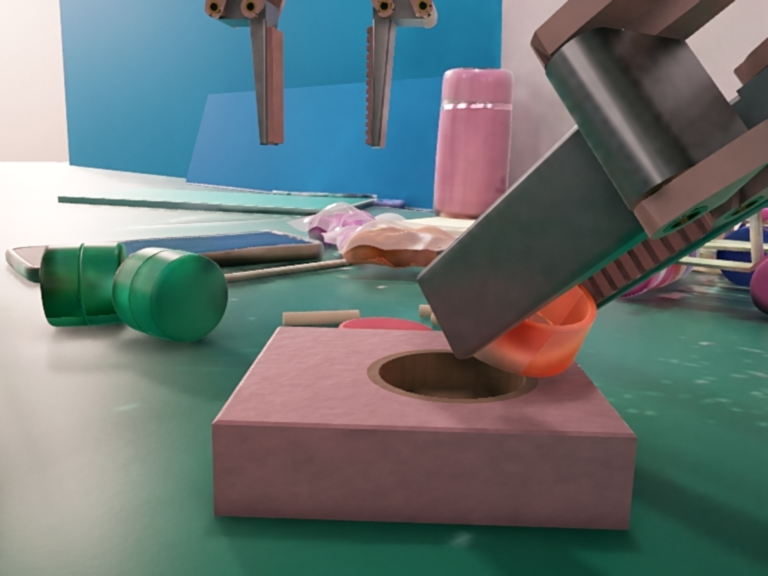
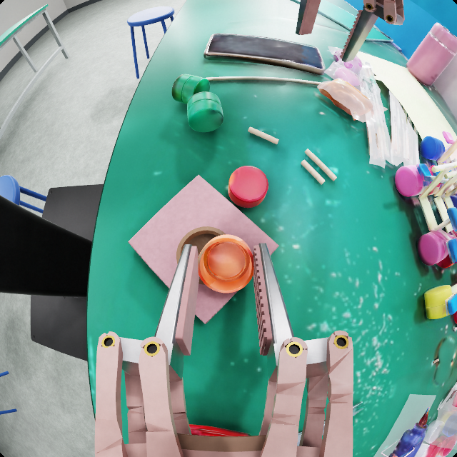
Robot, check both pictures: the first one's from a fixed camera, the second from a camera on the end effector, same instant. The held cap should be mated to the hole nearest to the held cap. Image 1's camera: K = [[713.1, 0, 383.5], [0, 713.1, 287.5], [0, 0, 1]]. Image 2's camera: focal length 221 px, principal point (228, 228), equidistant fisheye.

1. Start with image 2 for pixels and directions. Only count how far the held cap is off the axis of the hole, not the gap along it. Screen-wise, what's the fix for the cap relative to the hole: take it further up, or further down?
Take it further up on the screen.
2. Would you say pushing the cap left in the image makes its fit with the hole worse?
No
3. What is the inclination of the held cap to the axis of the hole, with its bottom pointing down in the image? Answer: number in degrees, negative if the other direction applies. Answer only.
-21.3
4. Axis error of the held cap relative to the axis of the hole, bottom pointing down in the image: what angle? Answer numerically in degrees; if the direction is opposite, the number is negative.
-21.3
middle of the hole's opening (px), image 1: (451, 373)
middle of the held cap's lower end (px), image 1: (506, 337)
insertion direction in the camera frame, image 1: [-0.02, 0.98, 0.19]
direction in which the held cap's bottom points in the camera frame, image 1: [-0.25, 0.85, 0.45]
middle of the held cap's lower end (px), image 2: (226, 259)
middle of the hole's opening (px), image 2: (205, 254)
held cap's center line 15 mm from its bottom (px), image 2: (226, 266)
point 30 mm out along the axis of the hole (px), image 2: (200, 245)
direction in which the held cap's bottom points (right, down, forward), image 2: [0.00, -0.10, 1.00]
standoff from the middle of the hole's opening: 7.1 mm
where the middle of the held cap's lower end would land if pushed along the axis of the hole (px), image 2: (226, 261)
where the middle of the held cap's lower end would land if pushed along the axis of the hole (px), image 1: (504, 366)
